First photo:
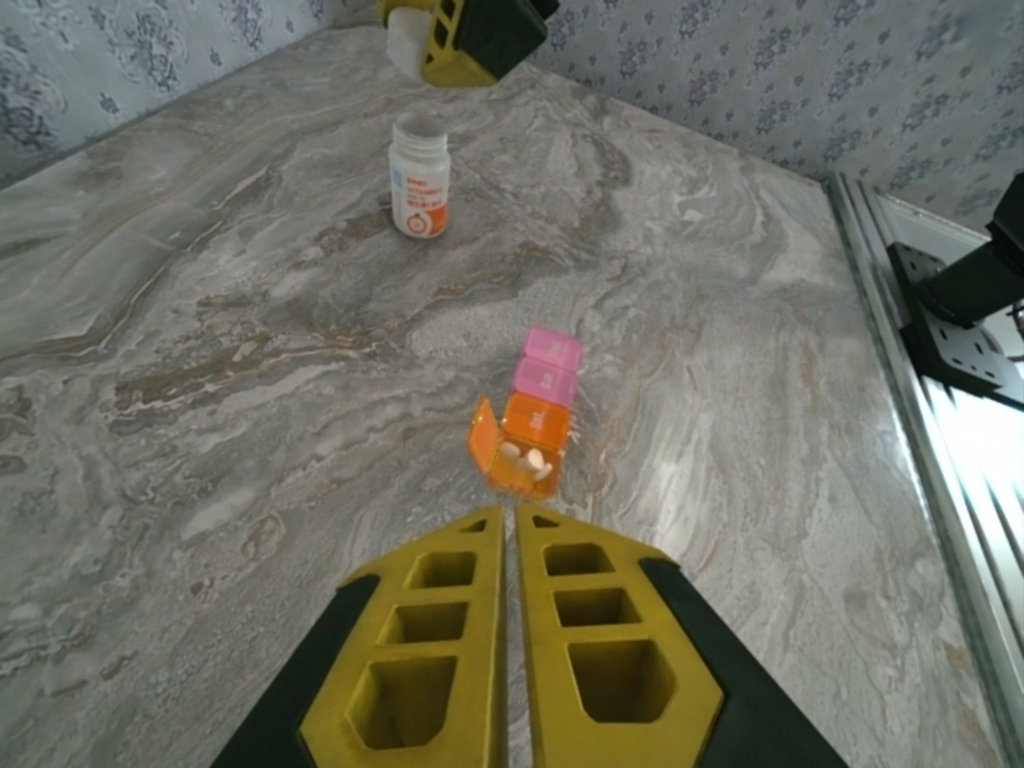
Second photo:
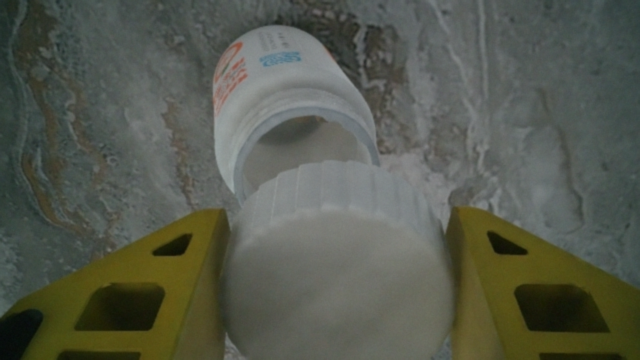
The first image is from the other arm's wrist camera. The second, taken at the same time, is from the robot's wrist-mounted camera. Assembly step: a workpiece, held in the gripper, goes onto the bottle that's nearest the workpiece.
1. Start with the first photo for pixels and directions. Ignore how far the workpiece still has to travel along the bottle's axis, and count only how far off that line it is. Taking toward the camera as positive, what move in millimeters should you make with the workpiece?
0.7 mm

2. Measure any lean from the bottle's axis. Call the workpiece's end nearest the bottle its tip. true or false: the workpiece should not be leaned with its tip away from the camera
true

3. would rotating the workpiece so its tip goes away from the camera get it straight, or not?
no

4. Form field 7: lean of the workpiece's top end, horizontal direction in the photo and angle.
Right, 9°

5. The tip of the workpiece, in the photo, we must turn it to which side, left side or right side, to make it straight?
right
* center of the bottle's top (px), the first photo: (420, 124)
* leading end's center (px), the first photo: (422, 61)
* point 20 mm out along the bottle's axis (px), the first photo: (420, 90)
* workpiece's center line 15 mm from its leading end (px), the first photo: (426, 31)
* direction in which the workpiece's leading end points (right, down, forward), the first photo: [-0.38, 0.38, 0.84]
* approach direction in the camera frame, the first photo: [-0.22, 0.49, 0.84]
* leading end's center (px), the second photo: (336, 256)
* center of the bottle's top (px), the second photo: (308, 177)
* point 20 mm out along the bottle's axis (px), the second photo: (322, 216)
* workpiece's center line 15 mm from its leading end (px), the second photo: (337, 308)
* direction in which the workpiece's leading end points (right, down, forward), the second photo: [0.02, -0.48, 0.88]
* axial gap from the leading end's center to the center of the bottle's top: 35.0 mm
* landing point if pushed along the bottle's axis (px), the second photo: (309, 181)
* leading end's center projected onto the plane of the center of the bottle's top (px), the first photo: (421, 123)

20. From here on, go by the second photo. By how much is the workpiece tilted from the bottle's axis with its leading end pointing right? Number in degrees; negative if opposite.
11

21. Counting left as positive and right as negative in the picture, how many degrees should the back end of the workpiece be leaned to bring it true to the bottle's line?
-11°
